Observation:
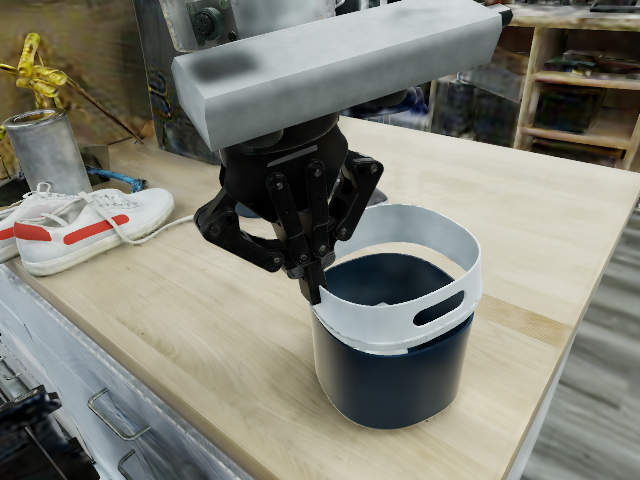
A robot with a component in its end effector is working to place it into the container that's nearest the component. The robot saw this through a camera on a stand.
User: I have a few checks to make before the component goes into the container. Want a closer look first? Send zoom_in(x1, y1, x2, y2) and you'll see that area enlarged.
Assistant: zoom_in(220, 120, 580, 480)
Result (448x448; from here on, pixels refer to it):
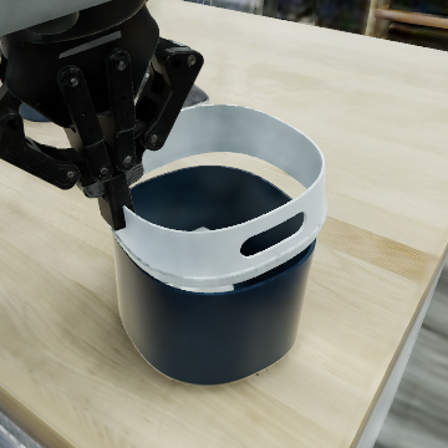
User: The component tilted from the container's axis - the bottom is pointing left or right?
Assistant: Right
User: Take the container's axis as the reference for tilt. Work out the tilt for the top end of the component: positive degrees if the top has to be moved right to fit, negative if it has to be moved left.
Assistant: +6°
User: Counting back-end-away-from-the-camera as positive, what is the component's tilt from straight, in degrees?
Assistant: -2 degrees
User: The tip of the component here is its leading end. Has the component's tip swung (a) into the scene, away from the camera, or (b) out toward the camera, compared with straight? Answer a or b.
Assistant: a
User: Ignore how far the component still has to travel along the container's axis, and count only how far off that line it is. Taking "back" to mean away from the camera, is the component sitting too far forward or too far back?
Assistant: too far forward
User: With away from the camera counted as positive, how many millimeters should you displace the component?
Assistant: 20.7 mm
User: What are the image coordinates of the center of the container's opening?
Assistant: [210, 220]
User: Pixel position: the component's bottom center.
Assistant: [210, 209]
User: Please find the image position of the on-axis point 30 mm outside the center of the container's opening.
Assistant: [211, 186]
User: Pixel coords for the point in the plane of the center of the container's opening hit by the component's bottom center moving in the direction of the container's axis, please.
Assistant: [209, 239]
